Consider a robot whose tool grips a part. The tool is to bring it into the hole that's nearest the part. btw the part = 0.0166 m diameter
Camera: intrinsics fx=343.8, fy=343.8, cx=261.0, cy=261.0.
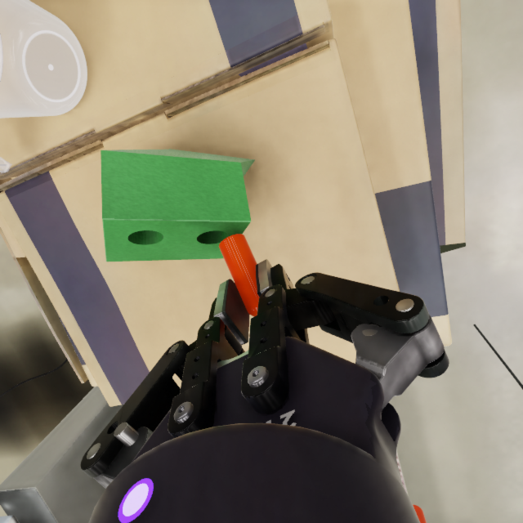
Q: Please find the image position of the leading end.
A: (231, 241)
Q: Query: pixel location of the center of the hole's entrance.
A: (212, 237)
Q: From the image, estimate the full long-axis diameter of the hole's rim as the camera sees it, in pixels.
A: 32
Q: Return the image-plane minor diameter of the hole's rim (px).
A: 13
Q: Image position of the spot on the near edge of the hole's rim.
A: (211, 231)
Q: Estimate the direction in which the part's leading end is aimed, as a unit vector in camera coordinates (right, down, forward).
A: [-0.40, -0.86, 0.31]
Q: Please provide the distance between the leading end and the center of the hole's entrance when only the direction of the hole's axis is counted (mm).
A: 6.1
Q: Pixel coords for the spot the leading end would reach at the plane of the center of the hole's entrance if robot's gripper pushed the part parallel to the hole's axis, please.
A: (230, 231)
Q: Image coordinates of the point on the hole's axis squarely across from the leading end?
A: (213, 246)
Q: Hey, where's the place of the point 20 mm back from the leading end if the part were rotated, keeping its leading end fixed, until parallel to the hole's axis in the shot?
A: (236, 272)
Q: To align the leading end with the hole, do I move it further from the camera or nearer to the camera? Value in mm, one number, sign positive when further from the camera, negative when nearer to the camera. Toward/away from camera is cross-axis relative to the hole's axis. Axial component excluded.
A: 5.1
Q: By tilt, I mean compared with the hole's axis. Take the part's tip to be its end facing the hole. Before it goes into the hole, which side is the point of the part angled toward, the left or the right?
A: It's angled toward the left.
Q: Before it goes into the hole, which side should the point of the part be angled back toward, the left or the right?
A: It should be angled back toward the right.
